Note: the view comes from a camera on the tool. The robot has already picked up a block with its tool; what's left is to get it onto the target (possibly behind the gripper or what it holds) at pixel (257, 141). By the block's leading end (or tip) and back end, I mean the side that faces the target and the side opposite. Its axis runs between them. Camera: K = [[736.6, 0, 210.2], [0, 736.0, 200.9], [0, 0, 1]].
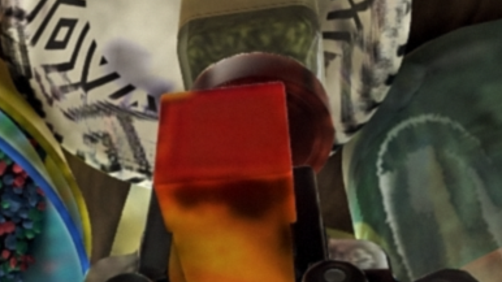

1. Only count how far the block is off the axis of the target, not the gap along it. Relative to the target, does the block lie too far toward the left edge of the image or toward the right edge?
It lies too far toward the left edge.
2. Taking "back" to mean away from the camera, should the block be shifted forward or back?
back
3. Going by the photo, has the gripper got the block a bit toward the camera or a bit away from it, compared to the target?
A bit toward the camera, 6.8 mm.
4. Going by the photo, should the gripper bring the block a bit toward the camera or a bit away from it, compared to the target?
A bit away from the camera, 6.8 mm.
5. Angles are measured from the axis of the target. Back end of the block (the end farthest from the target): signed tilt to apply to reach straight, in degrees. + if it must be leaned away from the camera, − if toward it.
-5°
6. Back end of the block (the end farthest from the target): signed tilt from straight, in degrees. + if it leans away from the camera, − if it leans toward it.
5°
